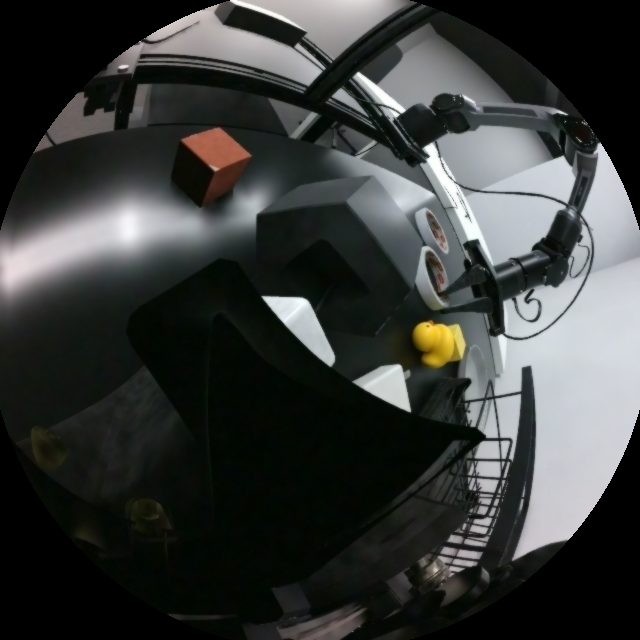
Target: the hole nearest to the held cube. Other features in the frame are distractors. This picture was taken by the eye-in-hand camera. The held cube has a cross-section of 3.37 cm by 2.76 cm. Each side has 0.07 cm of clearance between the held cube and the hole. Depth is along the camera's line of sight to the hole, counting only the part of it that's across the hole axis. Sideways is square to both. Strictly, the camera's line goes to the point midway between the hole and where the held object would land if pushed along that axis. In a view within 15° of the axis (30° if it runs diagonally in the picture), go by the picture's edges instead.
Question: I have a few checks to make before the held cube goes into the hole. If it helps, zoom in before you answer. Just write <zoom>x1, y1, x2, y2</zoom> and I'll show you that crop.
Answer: <zoom>170, 170, 370, 370</zoom>
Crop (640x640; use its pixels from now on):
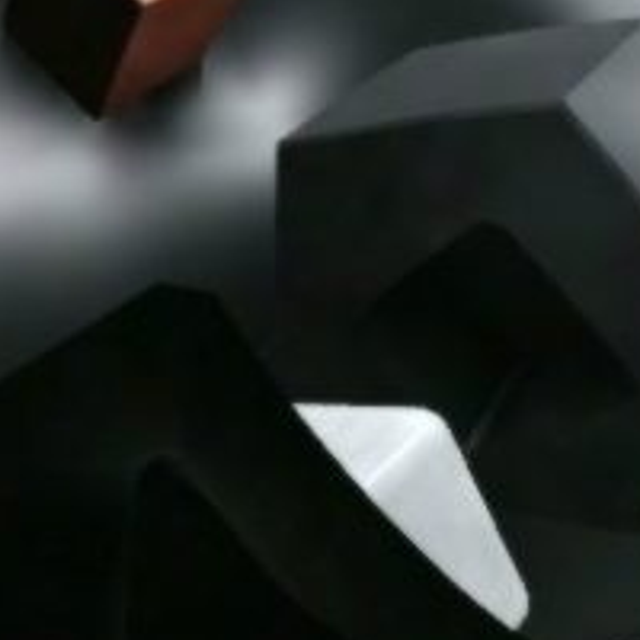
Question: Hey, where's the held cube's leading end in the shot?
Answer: (389, 494)
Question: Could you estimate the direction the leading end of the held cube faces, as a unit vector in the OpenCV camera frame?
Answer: [0.56, -0.63, 0.54]
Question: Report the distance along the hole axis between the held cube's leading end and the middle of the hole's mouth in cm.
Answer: 2.4 cm
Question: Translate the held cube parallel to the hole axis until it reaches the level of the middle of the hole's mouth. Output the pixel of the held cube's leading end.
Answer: (480, 358)
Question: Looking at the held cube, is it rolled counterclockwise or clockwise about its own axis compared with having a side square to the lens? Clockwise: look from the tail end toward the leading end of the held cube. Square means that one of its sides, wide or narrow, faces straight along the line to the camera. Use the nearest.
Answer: Clockwise
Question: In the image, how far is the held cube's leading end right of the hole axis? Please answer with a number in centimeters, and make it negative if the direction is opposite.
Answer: 0.0
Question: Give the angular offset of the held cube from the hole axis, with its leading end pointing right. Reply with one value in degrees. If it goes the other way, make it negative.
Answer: 9
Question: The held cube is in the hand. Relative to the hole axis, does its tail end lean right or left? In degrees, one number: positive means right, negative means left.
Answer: -9
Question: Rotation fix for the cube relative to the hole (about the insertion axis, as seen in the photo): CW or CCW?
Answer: CCW
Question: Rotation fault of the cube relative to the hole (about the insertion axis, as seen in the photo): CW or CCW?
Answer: CW
